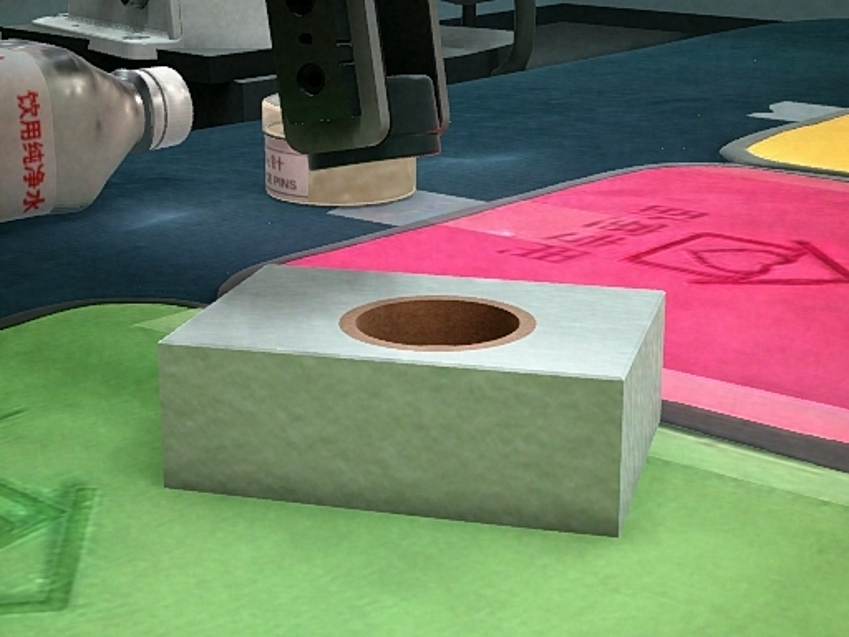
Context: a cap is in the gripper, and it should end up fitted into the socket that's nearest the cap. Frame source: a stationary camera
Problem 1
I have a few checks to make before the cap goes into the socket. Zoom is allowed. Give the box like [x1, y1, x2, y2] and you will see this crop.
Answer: [130, 50, 550, 470]
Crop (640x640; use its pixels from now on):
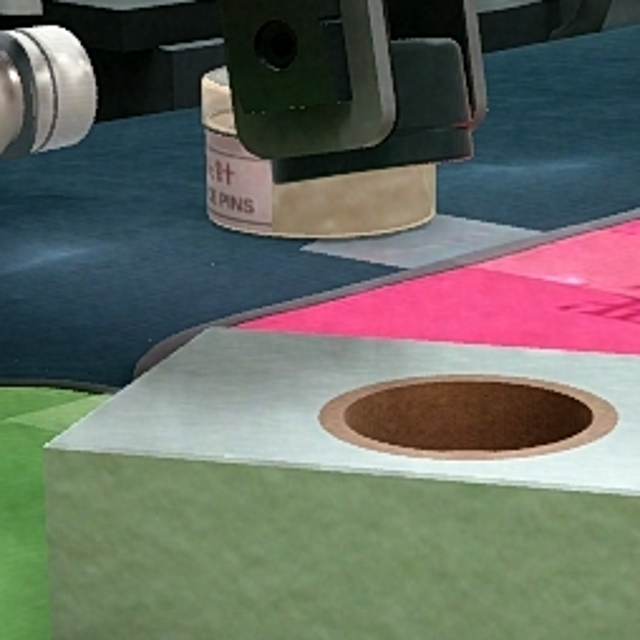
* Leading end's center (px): [373, 173]
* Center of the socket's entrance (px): [468, 415]
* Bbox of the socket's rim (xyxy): [343, 380, 592, 452]
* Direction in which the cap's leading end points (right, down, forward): [0.12, 0.99, 0.08]
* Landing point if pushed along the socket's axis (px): [375, 377]

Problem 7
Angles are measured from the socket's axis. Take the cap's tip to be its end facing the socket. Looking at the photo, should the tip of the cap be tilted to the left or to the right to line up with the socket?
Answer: To the left.

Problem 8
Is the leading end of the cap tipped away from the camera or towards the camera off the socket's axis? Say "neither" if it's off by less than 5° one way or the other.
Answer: Towards

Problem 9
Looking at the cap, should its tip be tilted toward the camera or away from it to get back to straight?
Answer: away

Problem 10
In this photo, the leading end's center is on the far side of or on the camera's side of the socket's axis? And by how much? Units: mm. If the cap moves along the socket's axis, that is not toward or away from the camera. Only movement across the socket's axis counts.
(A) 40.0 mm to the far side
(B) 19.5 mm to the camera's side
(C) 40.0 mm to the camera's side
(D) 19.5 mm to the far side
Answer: D

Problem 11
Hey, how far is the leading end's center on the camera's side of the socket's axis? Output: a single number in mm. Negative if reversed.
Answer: -19.5
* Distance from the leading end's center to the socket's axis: 23.6 mm
